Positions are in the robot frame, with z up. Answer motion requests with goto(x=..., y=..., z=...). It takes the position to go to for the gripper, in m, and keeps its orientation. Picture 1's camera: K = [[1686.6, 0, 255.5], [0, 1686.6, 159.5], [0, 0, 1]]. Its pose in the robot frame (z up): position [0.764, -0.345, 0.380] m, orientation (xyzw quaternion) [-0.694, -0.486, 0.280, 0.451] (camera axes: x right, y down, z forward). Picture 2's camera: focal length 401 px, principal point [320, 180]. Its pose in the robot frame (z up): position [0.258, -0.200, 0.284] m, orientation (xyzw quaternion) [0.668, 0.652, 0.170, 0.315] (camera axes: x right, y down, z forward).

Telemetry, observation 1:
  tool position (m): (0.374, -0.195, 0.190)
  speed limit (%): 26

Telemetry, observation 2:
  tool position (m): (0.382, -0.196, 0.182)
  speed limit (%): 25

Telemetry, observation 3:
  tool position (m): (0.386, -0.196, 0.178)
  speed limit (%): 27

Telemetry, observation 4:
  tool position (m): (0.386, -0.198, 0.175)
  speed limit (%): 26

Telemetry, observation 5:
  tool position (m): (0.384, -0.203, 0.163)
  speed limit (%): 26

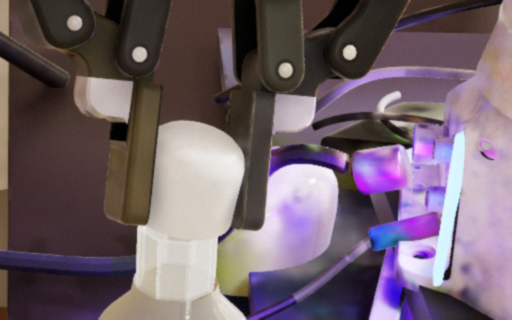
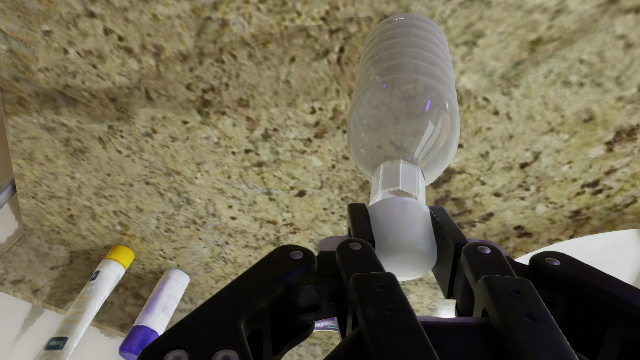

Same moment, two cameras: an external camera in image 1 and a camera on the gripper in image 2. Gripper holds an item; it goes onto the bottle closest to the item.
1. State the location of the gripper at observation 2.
(0.382, -0.196, 0.182)

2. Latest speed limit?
26%

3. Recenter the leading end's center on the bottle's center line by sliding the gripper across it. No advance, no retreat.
goto(x=0.382, y=-0.203, z=0.163)
